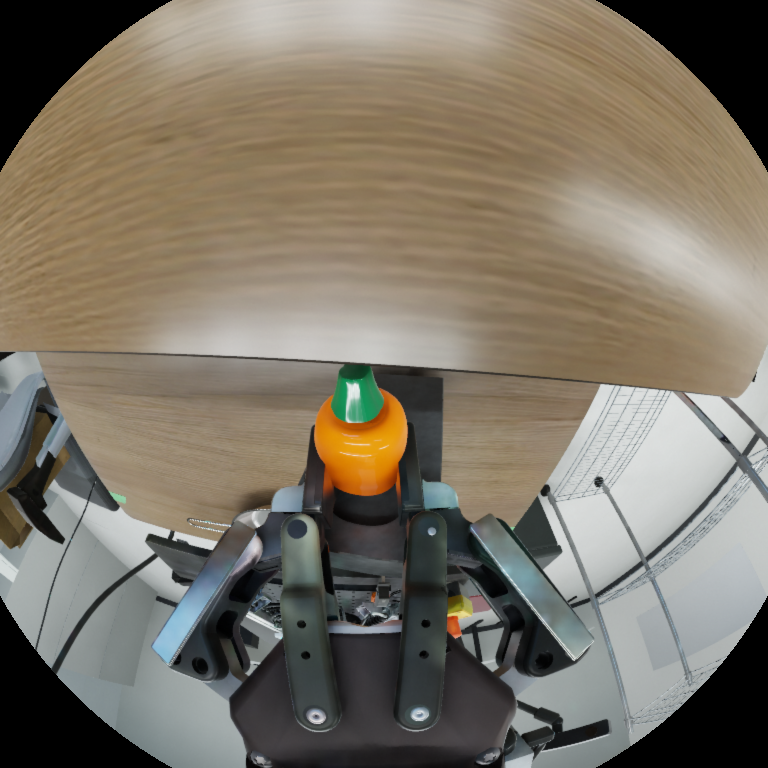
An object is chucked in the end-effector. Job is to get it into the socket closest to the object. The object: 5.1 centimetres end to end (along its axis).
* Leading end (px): (363,463)
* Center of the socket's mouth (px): (368,492)
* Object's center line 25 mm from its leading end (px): (359,428)
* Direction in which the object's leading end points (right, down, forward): [0.01, 0.71, 0.70]
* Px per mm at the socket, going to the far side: 1.7
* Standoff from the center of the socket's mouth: 17.1 mm
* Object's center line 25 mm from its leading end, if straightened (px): (358,417)
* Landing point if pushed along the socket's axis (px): (366,488)
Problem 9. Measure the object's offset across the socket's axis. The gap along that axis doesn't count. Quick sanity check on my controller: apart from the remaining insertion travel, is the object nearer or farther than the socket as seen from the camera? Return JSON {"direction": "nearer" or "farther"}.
{"direction": "farther"}
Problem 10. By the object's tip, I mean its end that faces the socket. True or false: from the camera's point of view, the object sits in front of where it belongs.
False
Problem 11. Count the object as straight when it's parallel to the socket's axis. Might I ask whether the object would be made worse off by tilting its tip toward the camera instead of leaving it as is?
No
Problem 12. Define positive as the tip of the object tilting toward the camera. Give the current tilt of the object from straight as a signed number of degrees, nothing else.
-11.7
